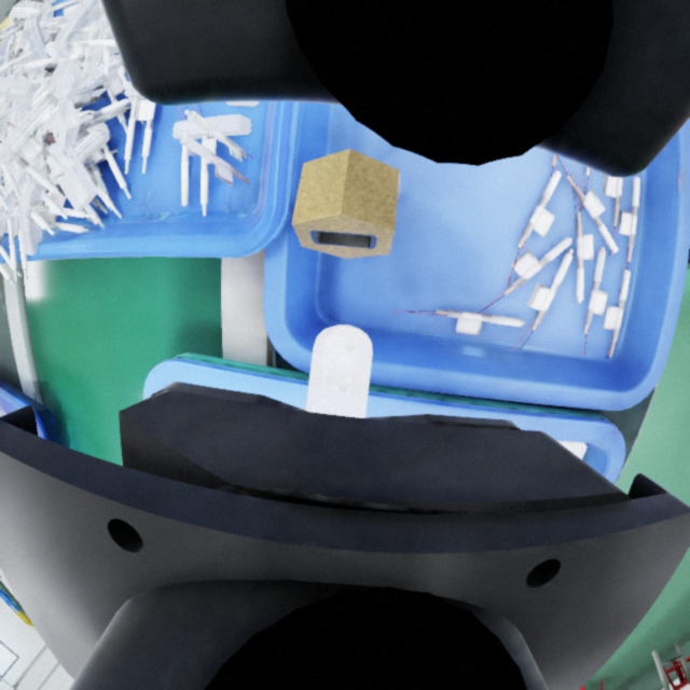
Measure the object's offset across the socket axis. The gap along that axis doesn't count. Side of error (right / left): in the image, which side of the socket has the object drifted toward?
Right
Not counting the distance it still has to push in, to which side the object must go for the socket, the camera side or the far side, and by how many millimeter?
To the far side, 8.9 mm.
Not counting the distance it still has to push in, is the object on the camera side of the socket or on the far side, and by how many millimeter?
On the camera side, 8.9 mm.
